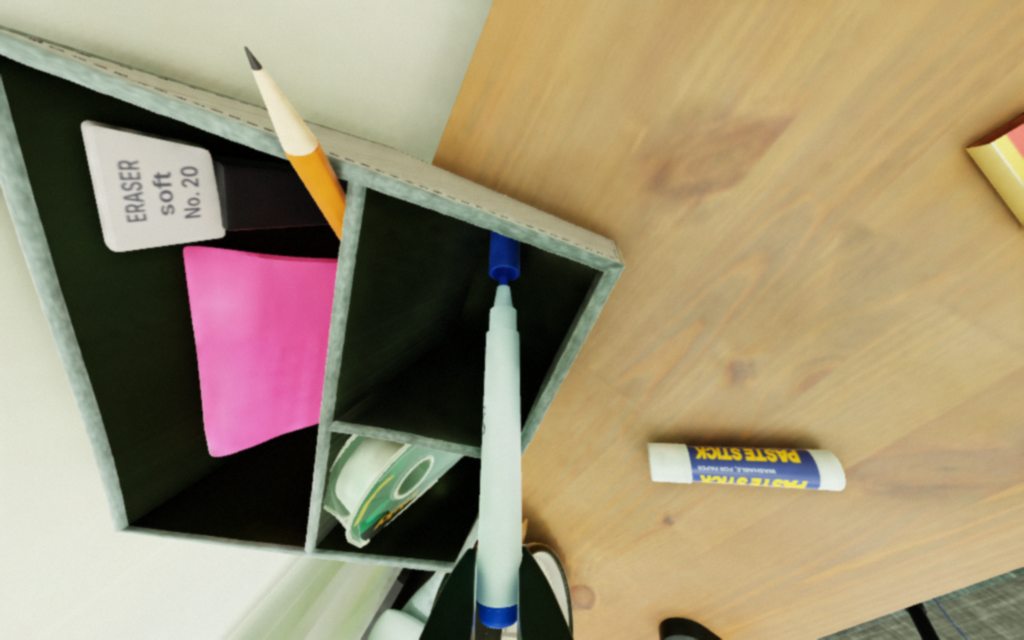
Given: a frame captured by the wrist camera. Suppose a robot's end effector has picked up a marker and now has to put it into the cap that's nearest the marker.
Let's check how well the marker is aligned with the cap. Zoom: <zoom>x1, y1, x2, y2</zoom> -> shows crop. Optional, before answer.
<zoom>450, 240, 550, 340</zoom>
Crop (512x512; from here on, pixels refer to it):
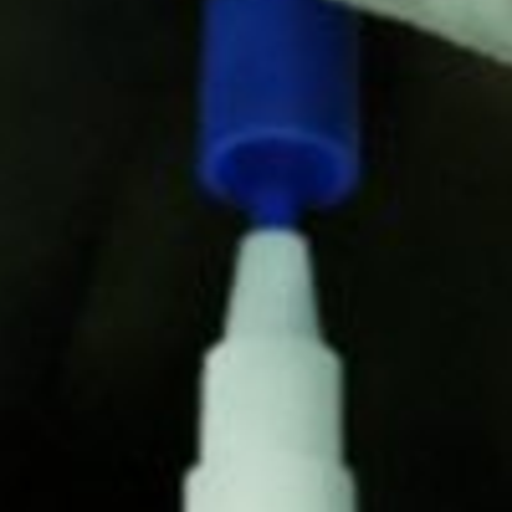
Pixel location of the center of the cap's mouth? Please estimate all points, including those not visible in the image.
(278, 173)
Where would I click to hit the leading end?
(274, 190)
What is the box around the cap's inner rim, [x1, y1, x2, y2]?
[213, 138, 342, 206]
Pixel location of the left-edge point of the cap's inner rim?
(212, 171)
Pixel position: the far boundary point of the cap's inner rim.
(277, 206)
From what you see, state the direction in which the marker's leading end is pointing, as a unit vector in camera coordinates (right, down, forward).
[0.00, -0.91, 0.40]
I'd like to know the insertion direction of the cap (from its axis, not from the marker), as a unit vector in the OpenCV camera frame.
[0.01, -0.92, 0.38]
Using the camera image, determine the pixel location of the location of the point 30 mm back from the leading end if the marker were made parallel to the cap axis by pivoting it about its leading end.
(267, 494)
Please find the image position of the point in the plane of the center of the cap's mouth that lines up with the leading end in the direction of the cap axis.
(275, 172)
